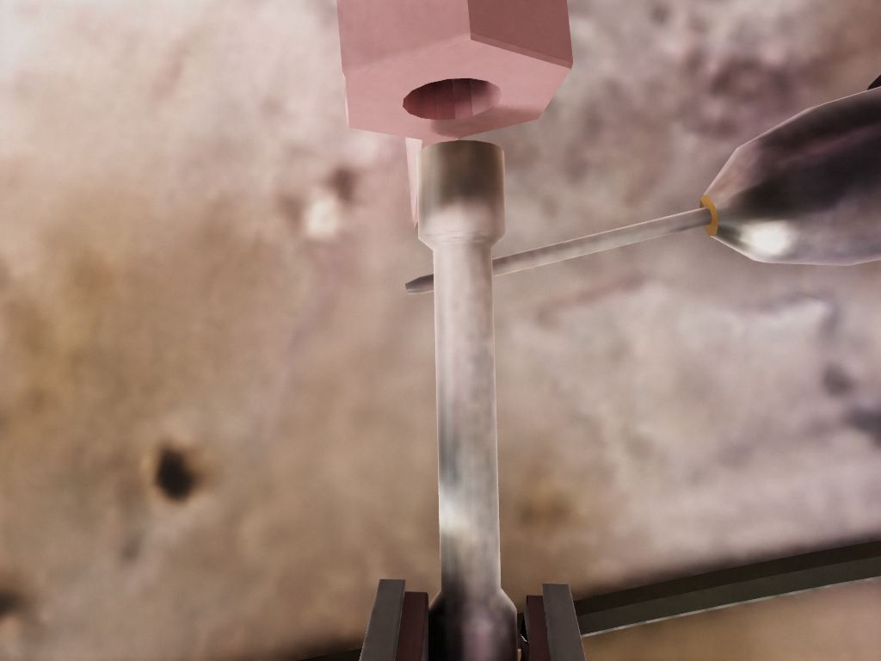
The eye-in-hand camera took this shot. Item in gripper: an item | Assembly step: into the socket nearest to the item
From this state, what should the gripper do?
Tilt the item's tail end 3.8° right, pivoting on its leading end. Move the item 7.2 mm closer to the camera. Then slide it straight in.
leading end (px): [460, 154]
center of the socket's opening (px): [452, 100]
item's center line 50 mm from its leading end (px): [469, 524]
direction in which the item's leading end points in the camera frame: [-0.02, -1.00, 0.04]
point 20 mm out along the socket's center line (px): [466, 256]
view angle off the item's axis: 72.6°
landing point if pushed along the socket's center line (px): [457, 121]
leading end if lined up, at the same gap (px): [455, 136]
